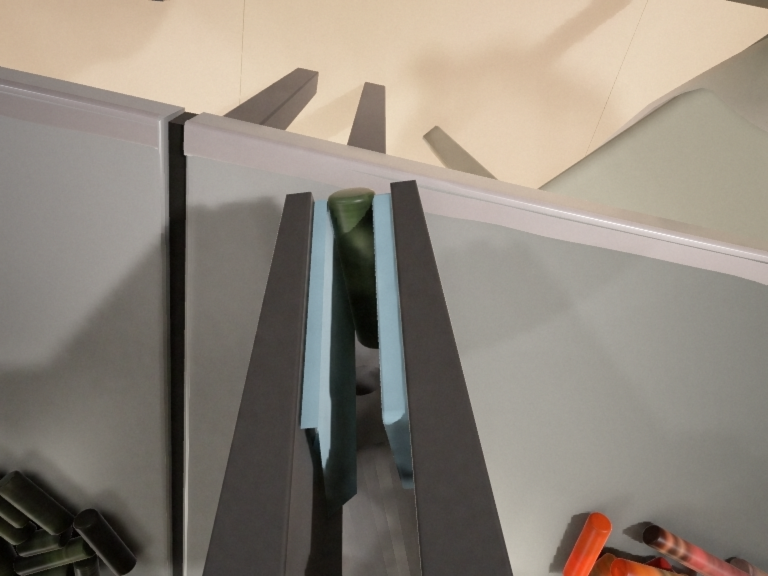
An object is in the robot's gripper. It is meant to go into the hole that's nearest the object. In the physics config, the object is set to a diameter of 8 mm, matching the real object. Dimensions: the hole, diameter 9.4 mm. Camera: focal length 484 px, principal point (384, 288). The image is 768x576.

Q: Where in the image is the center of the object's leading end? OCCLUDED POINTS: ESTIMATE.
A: (378, 340)
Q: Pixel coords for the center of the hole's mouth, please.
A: (362, 379)
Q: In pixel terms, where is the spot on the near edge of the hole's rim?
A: (364, 395)
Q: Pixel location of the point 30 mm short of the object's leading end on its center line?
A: (355, 212)
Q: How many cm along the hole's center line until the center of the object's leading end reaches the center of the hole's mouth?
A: 0.79 cm
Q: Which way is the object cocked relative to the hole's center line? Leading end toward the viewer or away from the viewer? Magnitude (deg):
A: away, 9.1°
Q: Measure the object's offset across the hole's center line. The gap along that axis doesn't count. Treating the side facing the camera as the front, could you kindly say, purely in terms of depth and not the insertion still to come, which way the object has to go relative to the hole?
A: Toward the front
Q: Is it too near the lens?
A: No
